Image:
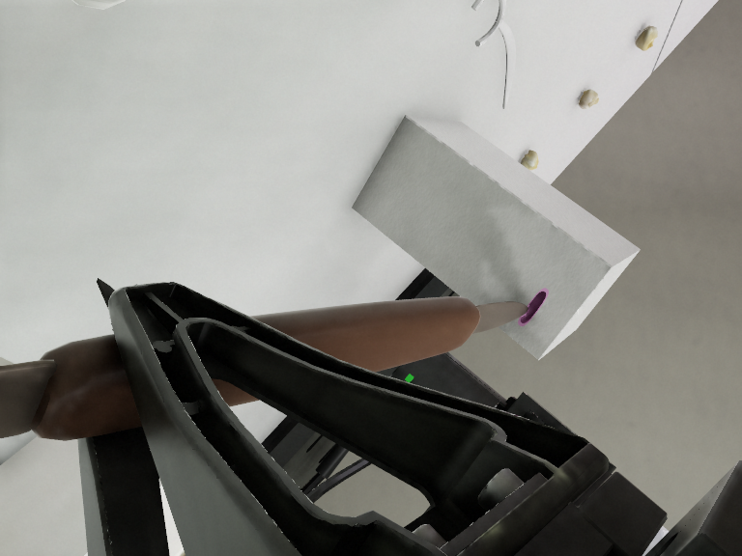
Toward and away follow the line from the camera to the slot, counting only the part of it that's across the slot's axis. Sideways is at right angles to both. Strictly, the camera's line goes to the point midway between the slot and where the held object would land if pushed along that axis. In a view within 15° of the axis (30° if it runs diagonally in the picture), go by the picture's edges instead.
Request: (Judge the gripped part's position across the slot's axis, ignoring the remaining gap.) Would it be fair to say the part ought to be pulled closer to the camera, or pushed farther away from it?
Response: pulled
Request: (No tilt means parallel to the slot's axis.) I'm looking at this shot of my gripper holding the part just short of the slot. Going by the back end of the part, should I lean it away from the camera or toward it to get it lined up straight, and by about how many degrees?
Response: Toward the camera, 4°
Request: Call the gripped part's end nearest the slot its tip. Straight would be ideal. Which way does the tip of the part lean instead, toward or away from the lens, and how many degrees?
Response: Toward the lens, 4°
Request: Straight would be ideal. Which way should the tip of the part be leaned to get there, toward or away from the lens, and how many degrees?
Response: Away from the lens, 4°
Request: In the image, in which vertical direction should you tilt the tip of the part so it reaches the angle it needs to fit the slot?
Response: Up
